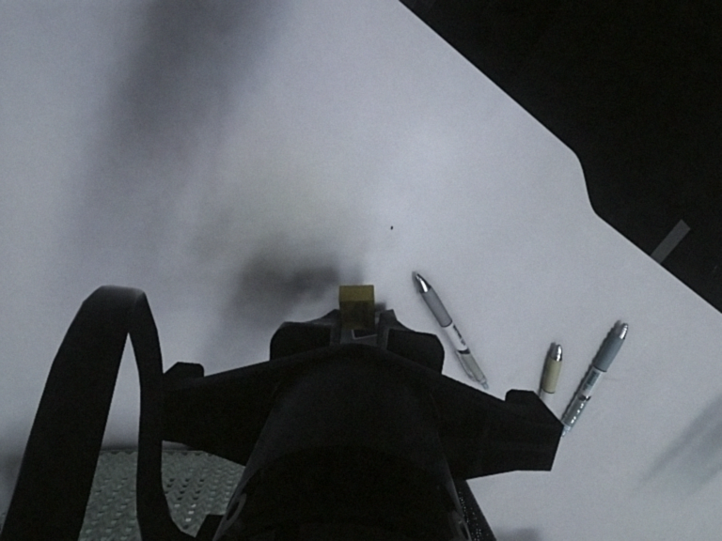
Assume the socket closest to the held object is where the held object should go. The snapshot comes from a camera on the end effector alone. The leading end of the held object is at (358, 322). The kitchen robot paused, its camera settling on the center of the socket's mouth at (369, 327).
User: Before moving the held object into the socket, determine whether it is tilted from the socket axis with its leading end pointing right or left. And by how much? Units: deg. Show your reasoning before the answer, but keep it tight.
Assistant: Leading end at (358, 322)
30 mm back along its center line: (356, 294)
If it were straight, that would be at (356, 289)
The difference has a component of 0.0 px left
At about 1.64 px/mm, that's 0.0 / 1.64 = 0.0 mm
Its rear end leans asin(0.0 / 30) = 0° that way
Final answer: 0°
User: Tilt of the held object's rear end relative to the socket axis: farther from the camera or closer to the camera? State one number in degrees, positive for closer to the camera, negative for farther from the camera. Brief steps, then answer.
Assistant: If it were straight, the held object would be seen about 42° from end-on
It's seen about 33° from end-on
Its rear end leans 42 - 33 = 9° closer to the camera, so its leading end points farther from the camera
Final answer: 9
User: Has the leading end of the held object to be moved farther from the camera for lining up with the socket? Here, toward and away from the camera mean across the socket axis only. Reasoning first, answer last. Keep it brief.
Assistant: Leading end at (358, 322), socket at (369, 327)
Gap along the axis ≈ 17.9 mm
Pushed straight in, it lands at (359, 338)
Its miss has a component of 10.9 px closer to the camera
Scale that way ≈ 1.07 px/mm
Offset = 10.9 / 1.07 = 10.2 mm
Final answer: yes
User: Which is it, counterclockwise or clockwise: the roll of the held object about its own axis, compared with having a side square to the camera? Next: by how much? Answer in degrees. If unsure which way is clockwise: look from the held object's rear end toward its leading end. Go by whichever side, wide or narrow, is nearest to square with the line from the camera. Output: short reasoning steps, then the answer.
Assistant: Across its leading end, its midline runs from (343, 322) to (374, 321)
Square to the camera, that would run from (343, 323) to (374, 320)
So it's rolled about 2° clockwise
Final answer: 2° clockwise
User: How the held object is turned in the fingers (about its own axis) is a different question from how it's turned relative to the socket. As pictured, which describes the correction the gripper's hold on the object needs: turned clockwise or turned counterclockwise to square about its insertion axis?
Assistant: It needs to be turned clockwise.
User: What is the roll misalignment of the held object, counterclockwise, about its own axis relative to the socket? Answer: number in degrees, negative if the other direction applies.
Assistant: -9
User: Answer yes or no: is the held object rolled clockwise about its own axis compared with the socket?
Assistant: yes
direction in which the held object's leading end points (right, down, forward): [0.03, 0.68, 0.73]
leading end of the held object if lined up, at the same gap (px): (368, 310)
